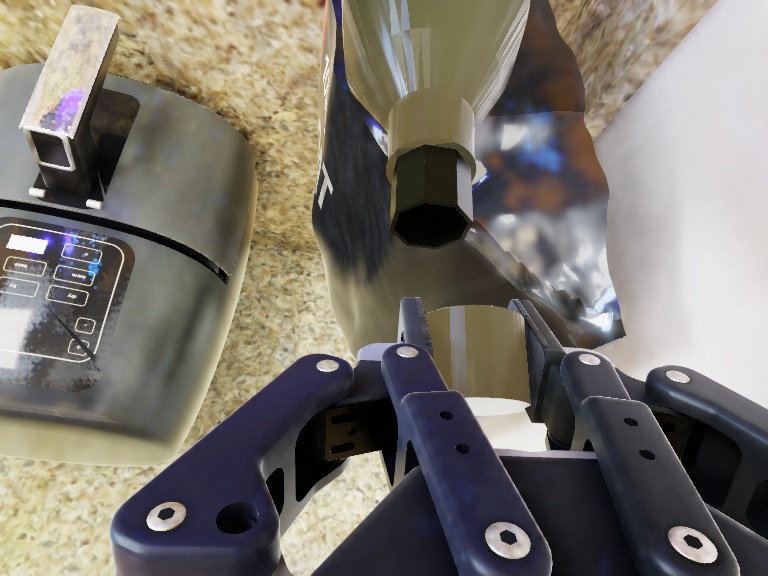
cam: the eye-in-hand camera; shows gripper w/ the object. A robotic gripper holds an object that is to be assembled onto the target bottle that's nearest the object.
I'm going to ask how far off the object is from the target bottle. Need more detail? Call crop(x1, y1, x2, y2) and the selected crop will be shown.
crop(320, 170, 630, 480)
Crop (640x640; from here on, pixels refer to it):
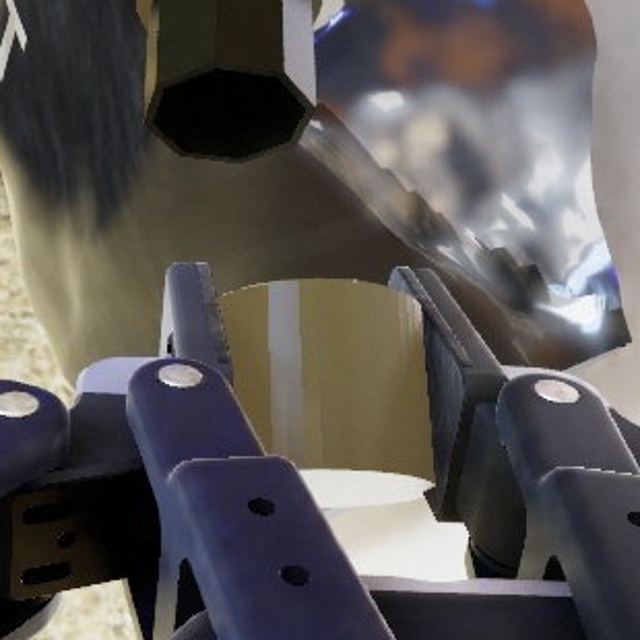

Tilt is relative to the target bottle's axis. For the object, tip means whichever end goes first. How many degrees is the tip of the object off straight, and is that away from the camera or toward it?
7°, toward the camera

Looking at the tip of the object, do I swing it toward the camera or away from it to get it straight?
Away

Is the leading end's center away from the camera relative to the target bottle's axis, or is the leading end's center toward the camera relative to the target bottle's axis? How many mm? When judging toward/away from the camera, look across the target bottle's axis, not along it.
away, 9.2 mm

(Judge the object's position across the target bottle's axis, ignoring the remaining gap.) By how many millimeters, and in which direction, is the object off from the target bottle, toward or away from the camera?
9.2 mm away from the camera

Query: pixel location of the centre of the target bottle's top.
(228, 116)

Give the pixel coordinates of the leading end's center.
(309, 313)

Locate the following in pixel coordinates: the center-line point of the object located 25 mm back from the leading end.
(316, 486)

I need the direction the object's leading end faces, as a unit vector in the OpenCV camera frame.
[0.02, -0.93, 0.37]

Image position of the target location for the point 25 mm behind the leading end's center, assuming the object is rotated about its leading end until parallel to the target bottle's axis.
(315, 481)

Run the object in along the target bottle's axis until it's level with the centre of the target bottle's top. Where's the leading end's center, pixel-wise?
(302, 148)
